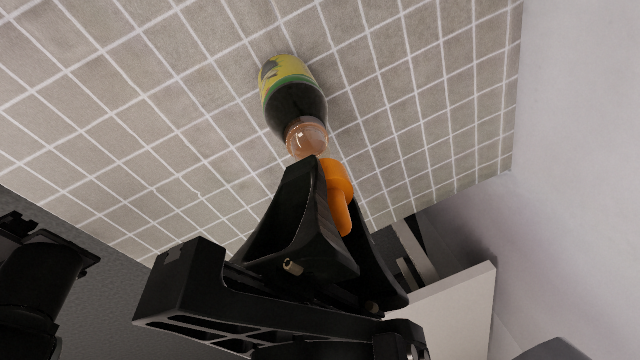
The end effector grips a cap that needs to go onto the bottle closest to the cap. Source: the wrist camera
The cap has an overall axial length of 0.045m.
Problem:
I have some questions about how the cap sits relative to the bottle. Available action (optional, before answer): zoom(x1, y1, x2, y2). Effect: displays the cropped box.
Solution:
zoom(230, 50, 400, 220)
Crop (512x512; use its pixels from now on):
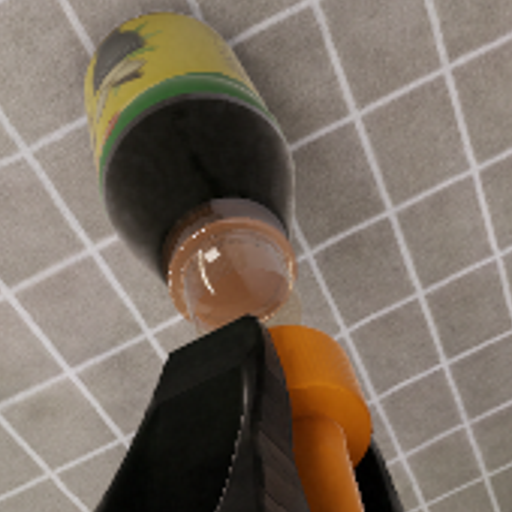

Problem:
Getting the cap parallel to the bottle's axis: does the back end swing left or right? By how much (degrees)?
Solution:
Left, 1 deg

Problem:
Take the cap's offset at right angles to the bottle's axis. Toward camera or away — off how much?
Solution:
1.8 mm away from the camera.

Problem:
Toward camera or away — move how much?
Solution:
1.8 mm toward the camera.
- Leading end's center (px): (276, 386)
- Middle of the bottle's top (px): (236, 284)
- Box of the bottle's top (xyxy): [182, 235, 288, 329]
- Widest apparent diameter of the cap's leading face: 154 px
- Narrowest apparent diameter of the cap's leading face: 116 px
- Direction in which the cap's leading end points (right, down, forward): [-0.24, -0.62, 0.75]
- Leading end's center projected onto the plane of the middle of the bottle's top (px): (239, 290)
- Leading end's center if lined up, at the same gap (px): (272, 380)
